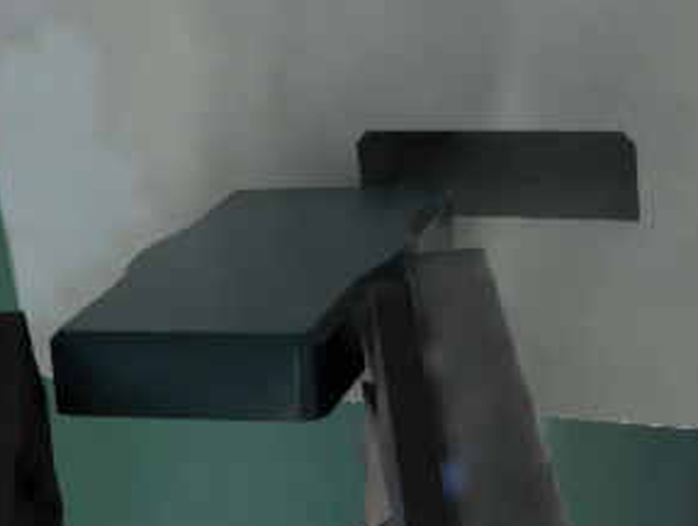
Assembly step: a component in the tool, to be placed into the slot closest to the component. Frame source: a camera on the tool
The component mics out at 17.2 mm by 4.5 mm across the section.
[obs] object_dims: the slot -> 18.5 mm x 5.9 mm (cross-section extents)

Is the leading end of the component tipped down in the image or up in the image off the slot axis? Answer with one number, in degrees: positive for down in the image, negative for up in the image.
8
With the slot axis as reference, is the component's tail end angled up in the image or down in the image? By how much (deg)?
up, 8°
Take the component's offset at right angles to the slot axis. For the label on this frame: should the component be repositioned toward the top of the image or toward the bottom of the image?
Top
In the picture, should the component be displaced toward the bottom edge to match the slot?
No
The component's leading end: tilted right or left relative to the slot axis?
left
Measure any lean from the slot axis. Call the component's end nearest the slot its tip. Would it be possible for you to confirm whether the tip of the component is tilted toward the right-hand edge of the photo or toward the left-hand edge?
It is tilted toward the left-hand edge.
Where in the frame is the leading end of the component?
[342, 218]
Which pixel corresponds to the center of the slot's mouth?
[493, 174]
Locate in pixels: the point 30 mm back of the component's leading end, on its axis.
[196, 359]
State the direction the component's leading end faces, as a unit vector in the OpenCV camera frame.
[0.40, -0.34, 0.85]
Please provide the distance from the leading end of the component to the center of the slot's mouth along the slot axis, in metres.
0.0038 m
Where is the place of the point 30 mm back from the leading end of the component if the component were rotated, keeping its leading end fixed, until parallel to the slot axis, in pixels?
[122, 415]
